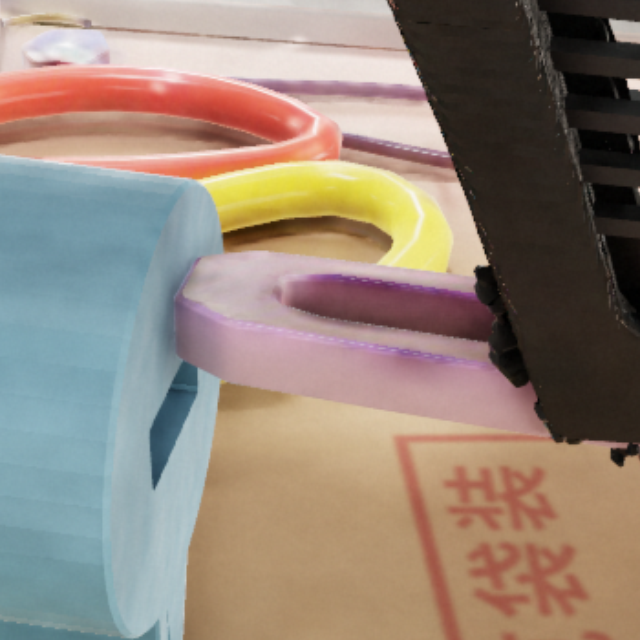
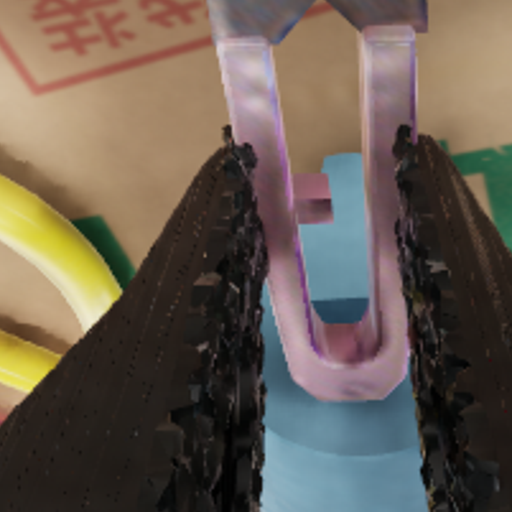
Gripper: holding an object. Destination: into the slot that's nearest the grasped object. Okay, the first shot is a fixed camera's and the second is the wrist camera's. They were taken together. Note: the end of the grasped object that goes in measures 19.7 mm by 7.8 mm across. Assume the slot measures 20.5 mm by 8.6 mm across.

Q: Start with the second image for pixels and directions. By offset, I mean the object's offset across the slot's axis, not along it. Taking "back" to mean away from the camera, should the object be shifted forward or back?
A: back
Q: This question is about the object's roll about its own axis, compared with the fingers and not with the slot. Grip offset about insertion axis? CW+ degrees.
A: +2°
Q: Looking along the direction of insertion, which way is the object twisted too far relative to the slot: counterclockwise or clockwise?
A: clockwise
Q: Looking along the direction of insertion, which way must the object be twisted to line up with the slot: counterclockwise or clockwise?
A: counterclockwise
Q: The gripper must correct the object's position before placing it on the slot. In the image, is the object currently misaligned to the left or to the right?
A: To the left
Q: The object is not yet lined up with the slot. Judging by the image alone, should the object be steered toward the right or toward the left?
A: Toward the right
